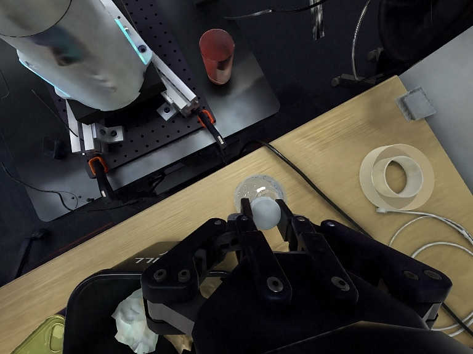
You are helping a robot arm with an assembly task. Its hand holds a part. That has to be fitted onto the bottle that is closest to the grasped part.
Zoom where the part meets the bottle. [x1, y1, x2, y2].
[220, 150, 320, 250]
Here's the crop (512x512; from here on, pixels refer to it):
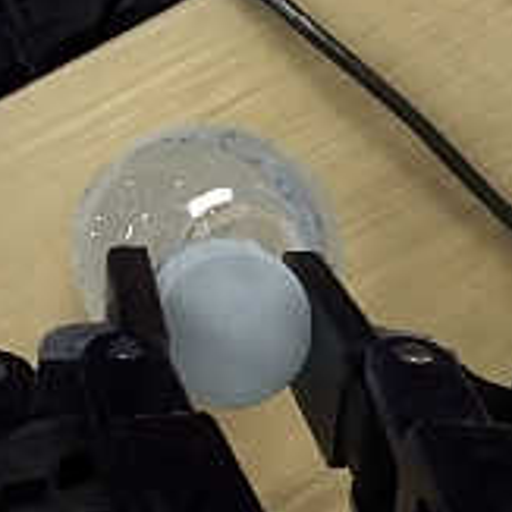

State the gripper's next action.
Swing the part's rear end 4 deg up in the image, pivoting on its leading end. Shift the part 7.5 mm right and 7.8 mm up in the image. Then guide it straight on.

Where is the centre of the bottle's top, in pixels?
(250, 266)

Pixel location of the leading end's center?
(219, 314)

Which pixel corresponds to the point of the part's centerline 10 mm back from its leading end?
(230, 325)

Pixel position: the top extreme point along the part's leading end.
(219, 234)

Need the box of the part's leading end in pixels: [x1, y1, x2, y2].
[139, 234, 298, 394]

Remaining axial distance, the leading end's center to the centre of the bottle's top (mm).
Unclear when looking along the axis: roughly 0 to 14 mm. A look from the side would help.

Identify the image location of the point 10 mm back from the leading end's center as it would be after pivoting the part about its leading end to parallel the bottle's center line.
(230, 321)

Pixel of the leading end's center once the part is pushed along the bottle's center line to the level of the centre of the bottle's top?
(211, 308)
